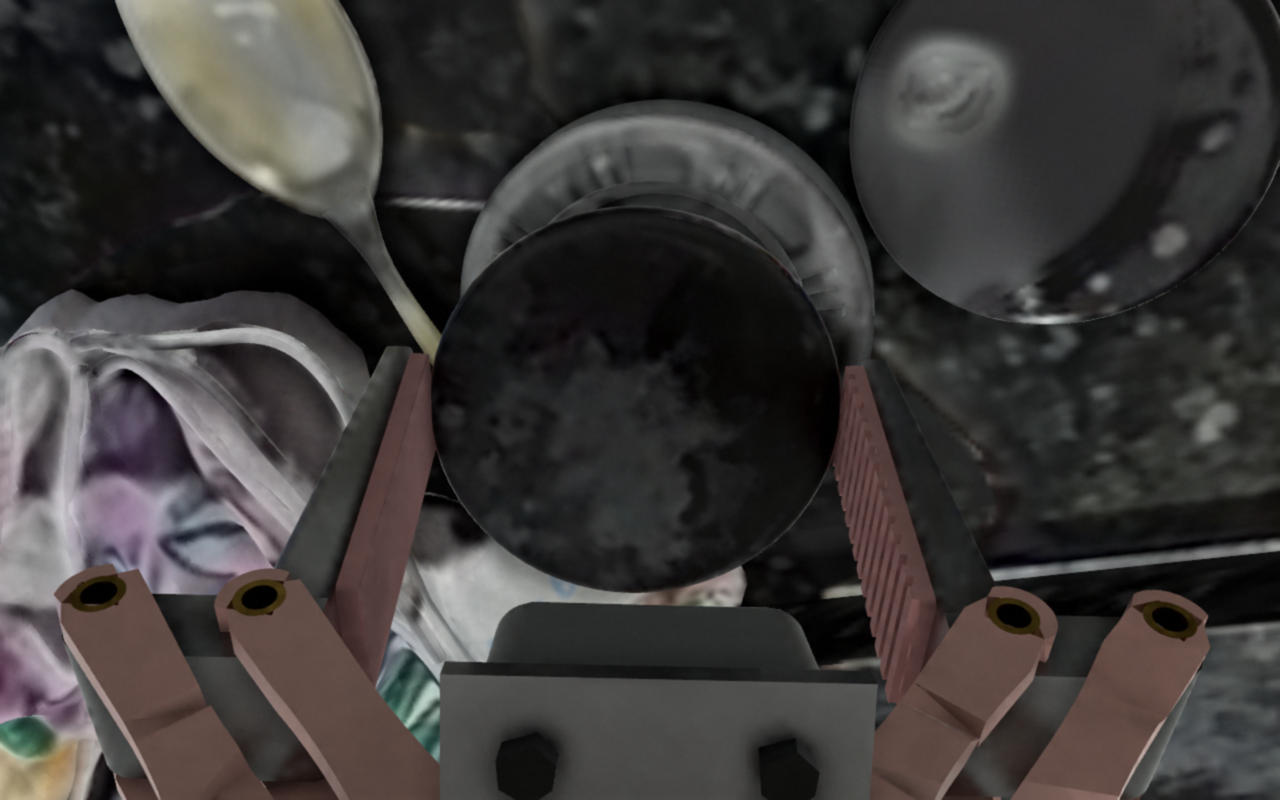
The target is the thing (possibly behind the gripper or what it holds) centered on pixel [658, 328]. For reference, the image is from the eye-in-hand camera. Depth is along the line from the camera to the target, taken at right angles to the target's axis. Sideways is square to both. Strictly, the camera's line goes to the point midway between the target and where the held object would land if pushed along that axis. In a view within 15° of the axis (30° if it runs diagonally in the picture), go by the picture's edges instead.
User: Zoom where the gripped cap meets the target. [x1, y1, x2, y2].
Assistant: [230, 0, 1010, 780]
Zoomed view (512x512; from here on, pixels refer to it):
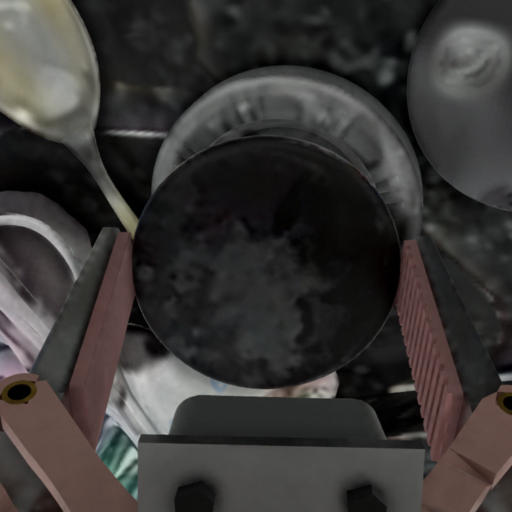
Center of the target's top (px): (281, 215)
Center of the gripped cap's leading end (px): (266, 267)
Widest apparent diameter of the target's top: 251 px
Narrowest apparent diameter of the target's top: 227 px
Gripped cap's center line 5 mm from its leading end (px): (266, 274)
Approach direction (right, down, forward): [0.19, -0.44, 0.88]
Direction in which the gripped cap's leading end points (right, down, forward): [-0.01, -0.36, 0.93]
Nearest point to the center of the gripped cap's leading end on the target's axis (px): (268, 242)
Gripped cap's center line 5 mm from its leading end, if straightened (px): (262, 275)
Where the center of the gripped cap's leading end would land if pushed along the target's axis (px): (278, 238)

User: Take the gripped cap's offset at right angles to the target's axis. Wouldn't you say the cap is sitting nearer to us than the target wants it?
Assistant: No

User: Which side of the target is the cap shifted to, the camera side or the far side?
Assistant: The far side, 6.9 mm.

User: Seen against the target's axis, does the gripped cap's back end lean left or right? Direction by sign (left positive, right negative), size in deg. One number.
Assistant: -8

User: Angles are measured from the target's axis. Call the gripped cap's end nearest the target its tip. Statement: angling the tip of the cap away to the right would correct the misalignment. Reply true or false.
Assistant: true

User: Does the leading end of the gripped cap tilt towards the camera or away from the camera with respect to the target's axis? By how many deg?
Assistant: 10° away

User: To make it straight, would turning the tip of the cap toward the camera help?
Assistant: Yes
